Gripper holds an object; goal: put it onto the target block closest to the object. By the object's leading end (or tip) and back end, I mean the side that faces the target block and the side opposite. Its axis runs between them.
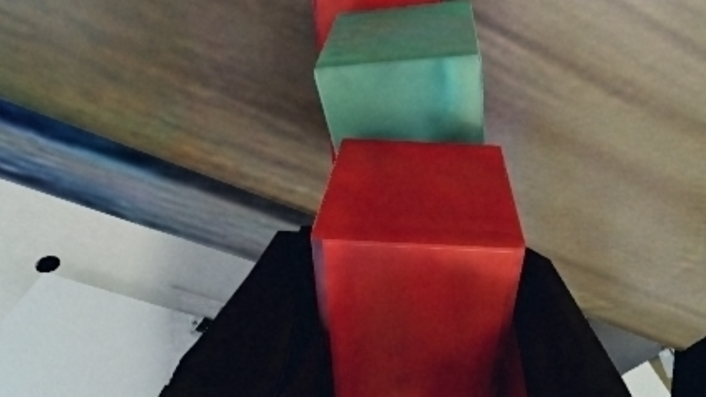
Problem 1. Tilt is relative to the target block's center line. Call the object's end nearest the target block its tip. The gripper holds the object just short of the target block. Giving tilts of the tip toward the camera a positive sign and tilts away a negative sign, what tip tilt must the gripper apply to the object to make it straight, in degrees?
+8°
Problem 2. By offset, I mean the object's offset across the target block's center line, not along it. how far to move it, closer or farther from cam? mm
closer, 15.6 mm
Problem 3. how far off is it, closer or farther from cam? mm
farther, 15.6 mm
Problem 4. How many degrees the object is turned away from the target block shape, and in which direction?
9° clockwise
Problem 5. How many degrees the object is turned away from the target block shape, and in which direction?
9° clockwise
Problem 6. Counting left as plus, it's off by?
-0.9 mm
